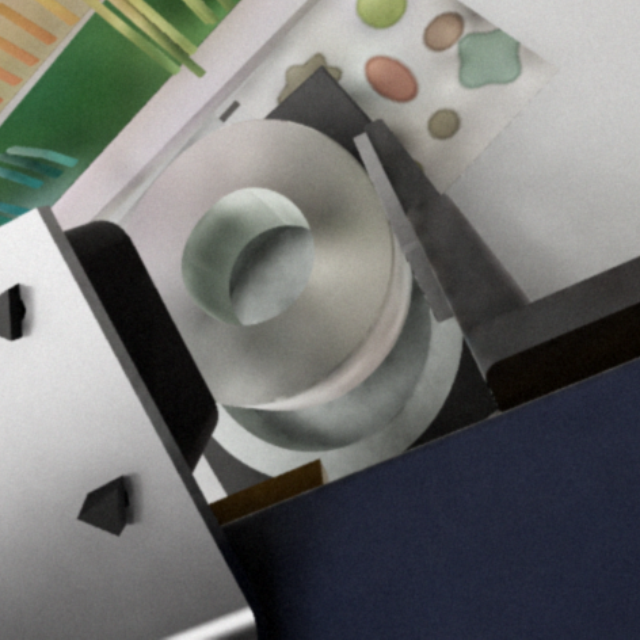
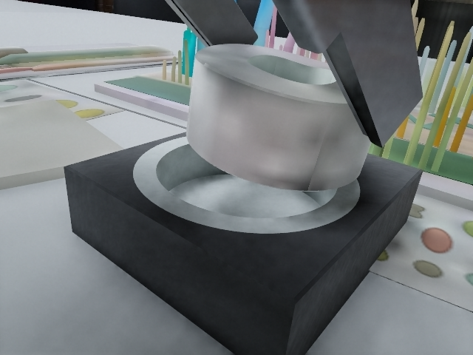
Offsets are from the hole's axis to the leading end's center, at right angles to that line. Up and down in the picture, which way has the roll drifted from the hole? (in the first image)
Up
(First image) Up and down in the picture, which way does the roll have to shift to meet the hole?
Down
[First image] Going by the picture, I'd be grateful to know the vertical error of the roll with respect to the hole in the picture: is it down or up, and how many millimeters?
Up, 9.0 mm
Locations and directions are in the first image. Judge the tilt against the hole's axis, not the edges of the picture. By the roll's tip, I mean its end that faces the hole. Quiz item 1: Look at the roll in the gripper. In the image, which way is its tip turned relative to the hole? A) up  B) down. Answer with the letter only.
B
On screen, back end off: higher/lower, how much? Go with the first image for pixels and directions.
Higher, 5°
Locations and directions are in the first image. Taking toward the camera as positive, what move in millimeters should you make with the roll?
5.5 mm
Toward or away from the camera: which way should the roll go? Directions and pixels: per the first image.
Toward the camera
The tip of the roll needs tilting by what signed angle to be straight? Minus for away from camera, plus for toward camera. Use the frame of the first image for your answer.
+3°
